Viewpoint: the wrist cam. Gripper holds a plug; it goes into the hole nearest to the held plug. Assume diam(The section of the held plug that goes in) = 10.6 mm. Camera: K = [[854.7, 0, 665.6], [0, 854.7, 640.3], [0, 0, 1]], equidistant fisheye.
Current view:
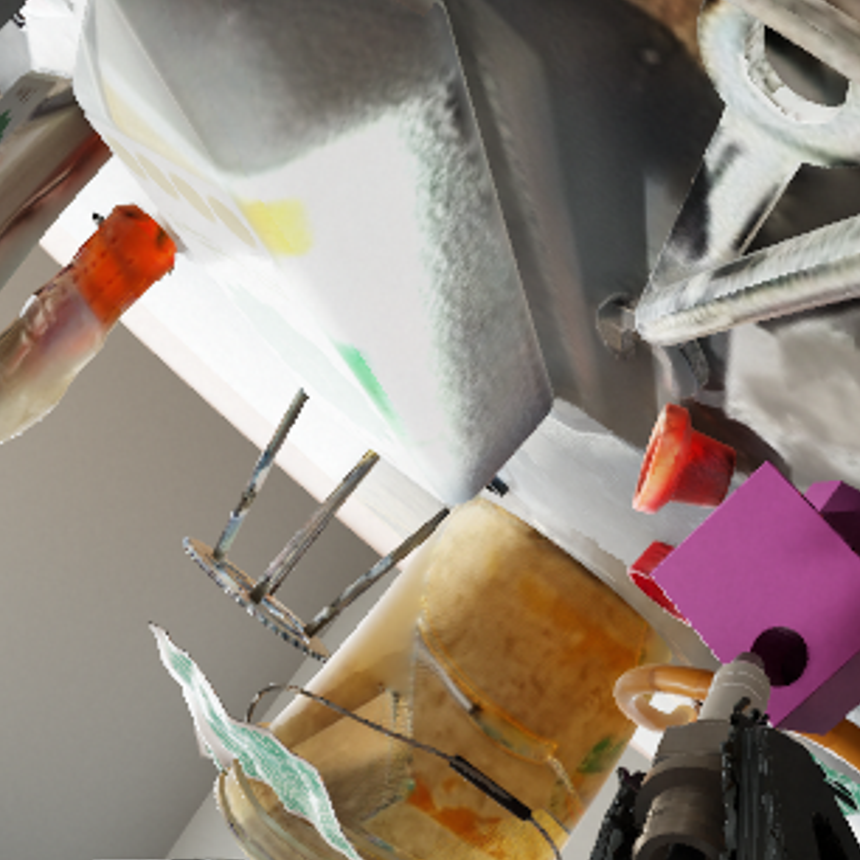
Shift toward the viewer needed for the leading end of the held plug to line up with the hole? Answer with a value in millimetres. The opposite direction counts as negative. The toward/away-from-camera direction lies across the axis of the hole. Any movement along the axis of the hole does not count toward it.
1.3
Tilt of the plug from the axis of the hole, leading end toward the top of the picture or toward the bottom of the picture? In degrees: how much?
29° up
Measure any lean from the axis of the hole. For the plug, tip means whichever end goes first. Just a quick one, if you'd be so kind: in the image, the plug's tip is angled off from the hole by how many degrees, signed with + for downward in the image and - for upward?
-29°
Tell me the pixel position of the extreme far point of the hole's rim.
[751, 646]
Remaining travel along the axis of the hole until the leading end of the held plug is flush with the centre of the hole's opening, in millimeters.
10.7 mm
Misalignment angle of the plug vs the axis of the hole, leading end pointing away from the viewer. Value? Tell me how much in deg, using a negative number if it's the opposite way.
22
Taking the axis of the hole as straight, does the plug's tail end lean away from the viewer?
no
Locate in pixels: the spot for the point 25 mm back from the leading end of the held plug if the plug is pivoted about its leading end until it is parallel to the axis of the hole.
[697, 646]
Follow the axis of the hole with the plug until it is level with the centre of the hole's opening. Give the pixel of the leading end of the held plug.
[766, 670]
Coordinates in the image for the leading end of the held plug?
[748, 664]
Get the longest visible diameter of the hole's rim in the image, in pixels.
61
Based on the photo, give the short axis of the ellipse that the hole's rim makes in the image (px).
58
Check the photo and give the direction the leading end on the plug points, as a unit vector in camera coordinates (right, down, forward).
[0.23, -0.45, 0.86]
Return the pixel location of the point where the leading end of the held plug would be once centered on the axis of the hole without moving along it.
[761, 649]
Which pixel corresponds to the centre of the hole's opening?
[778, 656]
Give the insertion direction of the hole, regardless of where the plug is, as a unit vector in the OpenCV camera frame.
[0.41, 0.14, 0.90]
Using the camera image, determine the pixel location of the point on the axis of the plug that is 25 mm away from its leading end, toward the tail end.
[725, 737]
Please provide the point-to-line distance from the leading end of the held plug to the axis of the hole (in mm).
3.6
